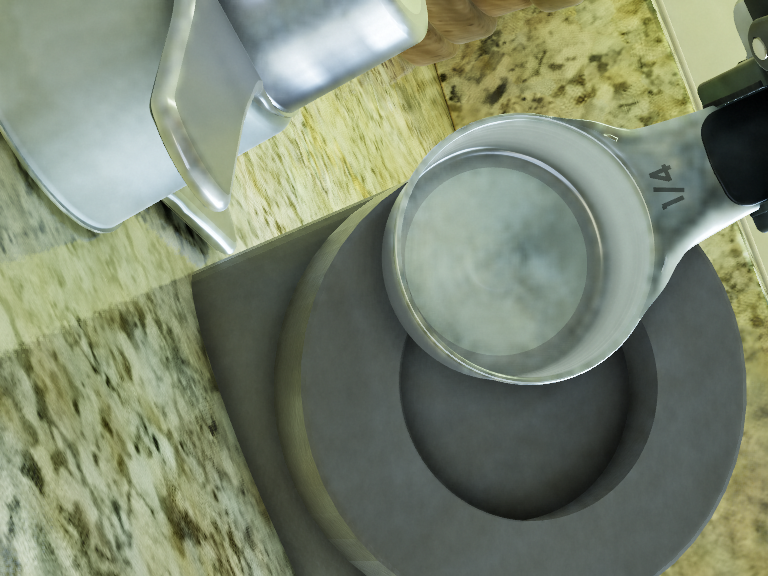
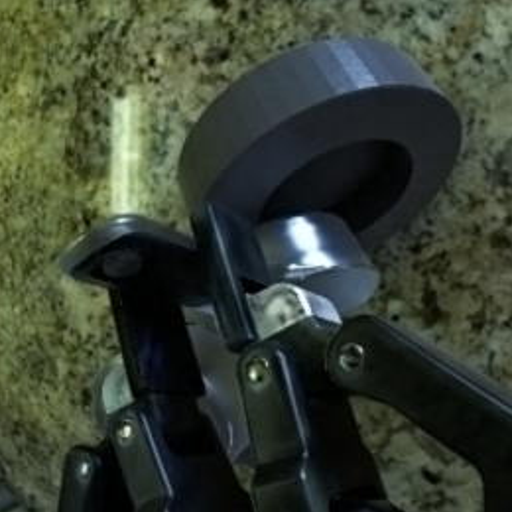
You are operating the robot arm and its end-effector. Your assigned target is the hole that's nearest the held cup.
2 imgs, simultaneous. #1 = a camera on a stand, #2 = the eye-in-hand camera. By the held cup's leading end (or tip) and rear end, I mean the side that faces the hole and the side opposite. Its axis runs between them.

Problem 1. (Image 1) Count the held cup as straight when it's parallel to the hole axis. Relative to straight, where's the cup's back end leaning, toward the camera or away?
It's leaning toward the camera.

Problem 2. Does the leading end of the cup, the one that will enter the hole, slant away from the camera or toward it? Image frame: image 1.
away

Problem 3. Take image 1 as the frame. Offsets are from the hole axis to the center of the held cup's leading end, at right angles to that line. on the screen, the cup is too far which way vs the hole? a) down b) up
b

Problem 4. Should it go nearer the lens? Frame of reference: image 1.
No

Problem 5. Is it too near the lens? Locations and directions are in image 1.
Yes

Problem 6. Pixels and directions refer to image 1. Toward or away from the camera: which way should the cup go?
Away from the camera
